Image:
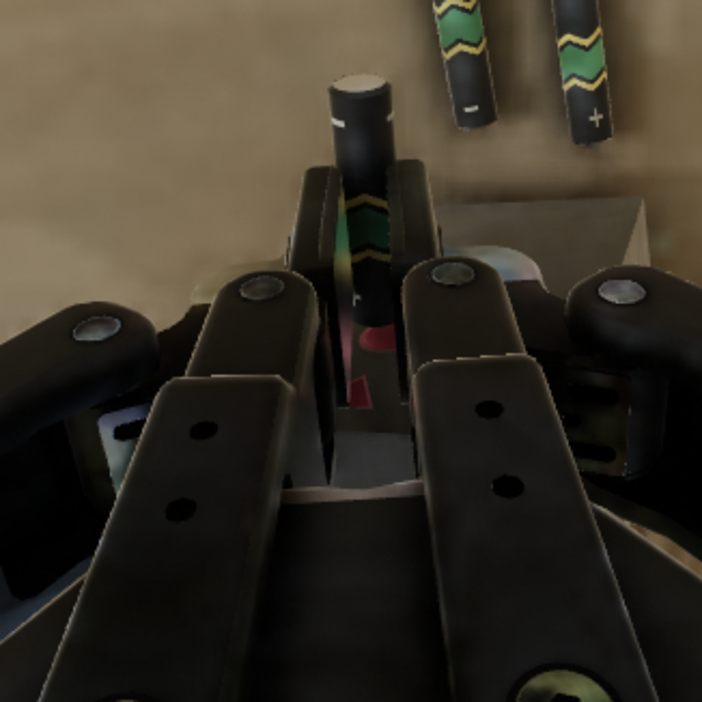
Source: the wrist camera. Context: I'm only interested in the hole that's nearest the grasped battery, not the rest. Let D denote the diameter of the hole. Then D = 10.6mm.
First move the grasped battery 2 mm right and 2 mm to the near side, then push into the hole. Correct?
Not yet. Tilt the grasped battery's tail end 7° left and 8° to the far side, pivoting on its leading end. Then make that move, and guide it straight in.
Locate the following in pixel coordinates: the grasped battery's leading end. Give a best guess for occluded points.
(378, 320)
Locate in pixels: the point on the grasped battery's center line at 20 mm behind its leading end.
(370, 219)
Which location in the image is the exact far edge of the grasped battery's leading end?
(376, 307)
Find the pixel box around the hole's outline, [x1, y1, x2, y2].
[364, 319, 423, 349]
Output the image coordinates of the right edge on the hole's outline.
(423, 327)
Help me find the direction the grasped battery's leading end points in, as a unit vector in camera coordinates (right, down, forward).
[0.05, 0.88, 0.47]
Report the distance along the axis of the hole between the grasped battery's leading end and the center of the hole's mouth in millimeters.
2 mm
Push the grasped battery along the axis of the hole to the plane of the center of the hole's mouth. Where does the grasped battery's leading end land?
(381, 331)
